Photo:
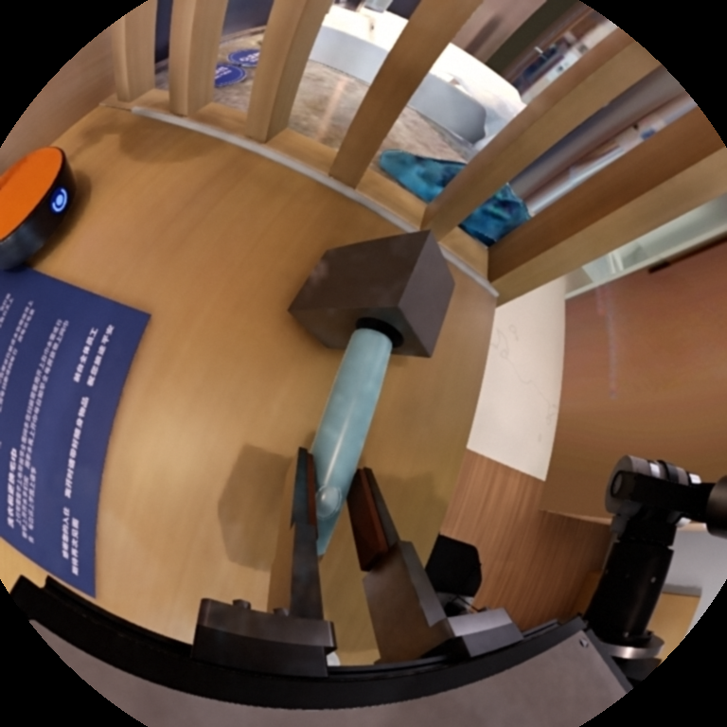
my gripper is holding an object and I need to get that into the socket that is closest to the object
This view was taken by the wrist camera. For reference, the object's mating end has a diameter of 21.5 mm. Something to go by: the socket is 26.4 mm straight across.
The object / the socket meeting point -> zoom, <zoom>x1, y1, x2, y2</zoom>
<zoom>210, 270, 440, 500</zoom>
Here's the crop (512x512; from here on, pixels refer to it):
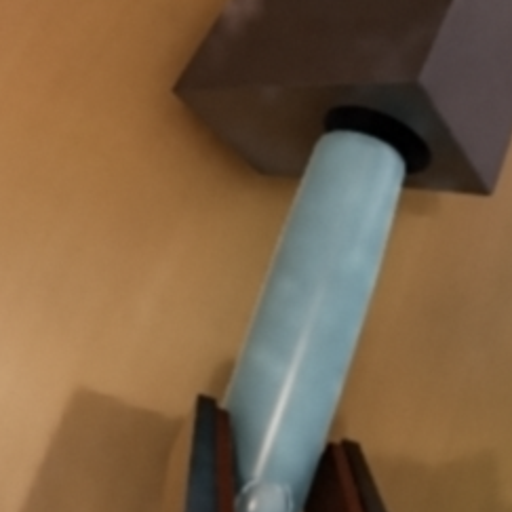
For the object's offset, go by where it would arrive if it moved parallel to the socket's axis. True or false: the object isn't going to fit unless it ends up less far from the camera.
False
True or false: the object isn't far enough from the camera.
True
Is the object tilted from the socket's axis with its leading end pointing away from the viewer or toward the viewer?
toward
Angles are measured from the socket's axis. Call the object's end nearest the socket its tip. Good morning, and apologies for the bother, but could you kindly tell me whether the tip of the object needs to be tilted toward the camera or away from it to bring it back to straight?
Away
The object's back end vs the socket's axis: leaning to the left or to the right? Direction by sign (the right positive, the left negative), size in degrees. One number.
+6
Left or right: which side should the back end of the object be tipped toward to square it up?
Left
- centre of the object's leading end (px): (364, 146)
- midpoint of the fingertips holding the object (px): (265, 452)
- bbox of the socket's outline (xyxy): [323, 105, 431, 173]
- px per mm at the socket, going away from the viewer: 2.0
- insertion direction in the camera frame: [0.39, -0.85, 0.35]
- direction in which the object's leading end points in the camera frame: [0.30, -0.92, 0.24]
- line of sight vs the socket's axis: 63°
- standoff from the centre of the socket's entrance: 0.5 cm
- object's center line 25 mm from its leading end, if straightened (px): (317, 247)
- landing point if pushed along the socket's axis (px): (372, 128)
